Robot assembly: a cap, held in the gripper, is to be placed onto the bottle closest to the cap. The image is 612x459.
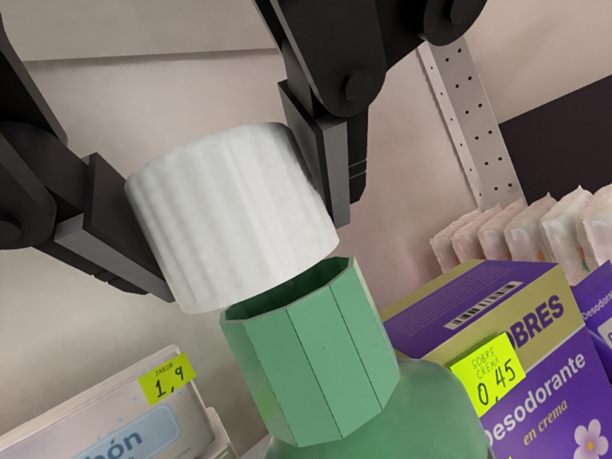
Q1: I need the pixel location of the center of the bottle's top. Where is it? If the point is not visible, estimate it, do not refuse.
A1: (287, 284)

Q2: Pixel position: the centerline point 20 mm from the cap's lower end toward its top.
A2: (232, 200)

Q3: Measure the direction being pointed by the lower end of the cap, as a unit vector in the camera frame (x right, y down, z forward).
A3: [0.38, 0.91, 0.13]

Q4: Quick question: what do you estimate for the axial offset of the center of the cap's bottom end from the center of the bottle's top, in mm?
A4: 5.5 mm

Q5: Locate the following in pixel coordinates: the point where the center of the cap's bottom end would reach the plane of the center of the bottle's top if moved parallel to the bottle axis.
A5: (272, 288)

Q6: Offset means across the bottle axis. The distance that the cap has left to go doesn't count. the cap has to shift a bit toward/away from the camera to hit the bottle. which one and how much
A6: toward, 3.5 mm

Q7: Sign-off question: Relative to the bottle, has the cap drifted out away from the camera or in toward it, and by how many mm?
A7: Out away from the camera, 3.5 mm

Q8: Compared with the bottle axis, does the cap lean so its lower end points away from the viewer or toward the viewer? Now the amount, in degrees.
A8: Away, 4°

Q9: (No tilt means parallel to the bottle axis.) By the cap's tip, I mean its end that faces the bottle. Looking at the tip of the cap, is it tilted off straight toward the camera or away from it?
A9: Away
